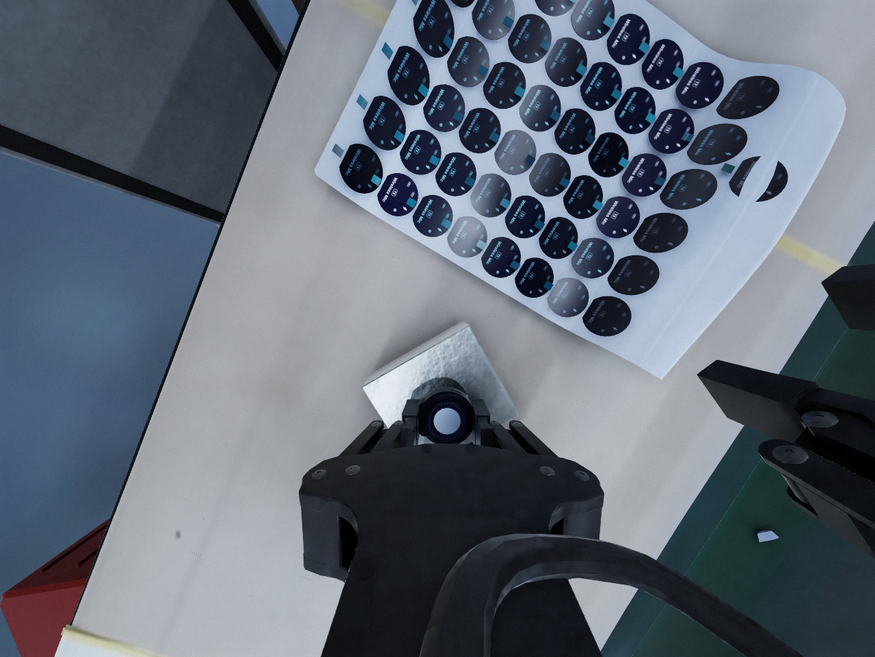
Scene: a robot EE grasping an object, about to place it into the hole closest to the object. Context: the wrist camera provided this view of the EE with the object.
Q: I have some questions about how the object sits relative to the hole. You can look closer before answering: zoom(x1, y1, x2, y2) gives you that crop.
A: zoom(350, 350, 500, 500)
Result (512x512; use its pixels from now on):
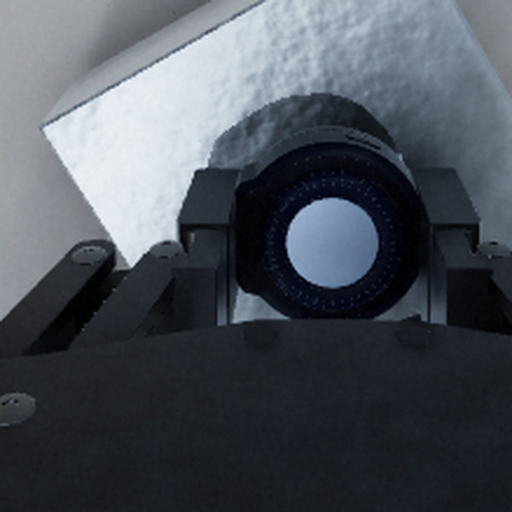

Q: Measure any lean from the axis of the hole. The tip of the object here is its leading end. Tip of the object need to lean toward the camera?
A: Yes

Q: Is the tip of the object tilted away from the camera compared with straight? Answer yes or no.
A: yes

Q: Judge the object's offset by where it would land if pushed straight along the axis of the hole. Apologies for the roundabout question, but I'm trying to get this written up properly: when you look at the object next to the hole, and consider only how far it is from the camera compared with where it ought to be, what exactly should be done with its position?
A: Move it closer to the camera

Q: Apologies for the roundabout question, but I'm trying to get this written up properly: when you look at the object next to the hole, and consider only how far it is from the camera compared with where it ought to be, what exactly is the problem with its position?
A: It's too far from the camera

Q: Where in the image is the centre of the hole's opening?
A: (305, 185)

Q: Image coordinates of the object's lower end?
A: (324, 213)

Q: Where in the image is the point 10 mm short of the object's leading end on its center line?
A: (325, 237)

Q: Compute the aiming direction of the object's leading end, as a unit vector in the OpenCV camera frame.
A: [0.00, -0.06, 1.00]

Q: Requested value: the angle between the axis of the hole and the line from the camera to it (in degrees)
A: 23 deg

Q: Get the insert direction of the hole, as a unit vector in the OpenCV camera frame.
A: [-0.02, -0.12, 0.99]

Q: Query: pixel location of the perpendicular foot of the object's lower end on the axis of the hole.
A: (305, 195)

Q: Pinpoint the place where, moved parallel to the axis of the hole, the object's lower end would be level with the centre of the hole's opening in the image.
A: (323, 203)
